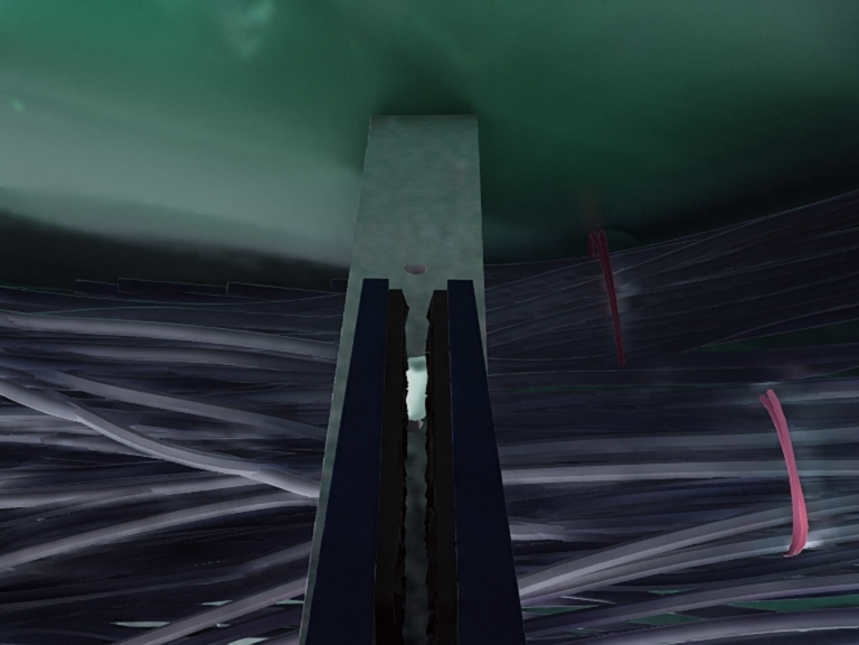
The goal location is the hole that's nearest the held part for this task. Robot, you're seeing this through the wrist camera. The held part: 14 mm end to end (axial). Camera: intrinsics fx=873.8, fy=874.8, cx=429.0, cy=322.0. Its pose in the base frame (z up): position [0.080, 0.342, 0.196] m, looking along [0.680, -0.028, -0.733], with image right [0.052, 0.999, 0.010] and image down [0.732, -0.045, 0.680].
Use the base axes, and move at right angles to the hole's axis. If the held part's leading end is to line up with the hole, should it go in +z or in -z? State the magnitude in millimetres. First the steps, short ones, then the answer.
Move right ≈ -1.1 mm, along [0.03, 1.00, -0.05]
Move away from the camera ≈ 0.2 mm, along [0.00, -0.05, -1.00]
z: -1.1 × -0.05 + 0.2 × -1.0 = -0.1 mm
=> -z, 0.1 mm
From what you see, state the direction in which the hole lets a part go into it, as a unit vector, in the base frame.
[1.00, -0.03, 0.00]
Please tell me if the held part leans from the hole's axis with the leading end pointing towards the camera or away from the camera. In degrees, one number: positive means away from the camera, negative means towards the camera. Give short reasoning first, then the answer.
If it were straight, the held part would be seen about 41° from end-on
It's seen about 41° from end-on
Its rear end leans 41 - 41 = 0°
=> 0
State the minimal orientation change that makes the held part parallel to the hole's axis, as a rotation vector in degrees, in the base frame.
[0, 0, 4]
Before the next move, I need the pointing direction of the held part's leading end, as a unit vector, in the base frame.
[1.00, -0.09, 0.00]
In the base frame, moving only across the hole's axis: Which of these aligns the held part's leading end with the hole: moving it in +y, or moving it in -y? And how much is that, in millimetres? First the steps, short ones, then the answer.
Move right ≈ -1.1 mm, along [0.03, 1.00, -0.05]
Move away from the camera ≈ 0.2 mm, along [0.00, -0.05, -1.00]
y: -1.1 × 1.0 + 0.2 × -0.05 = -1.1 mm
=> -y, 1.1 mm
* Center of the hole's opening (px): (408, 425)
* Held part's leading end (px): (414, 420)
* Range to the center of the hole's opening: 14.5 cm
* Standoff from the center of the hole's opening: 1.4 mm
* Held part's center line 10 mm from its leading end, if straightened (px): (412, 378)
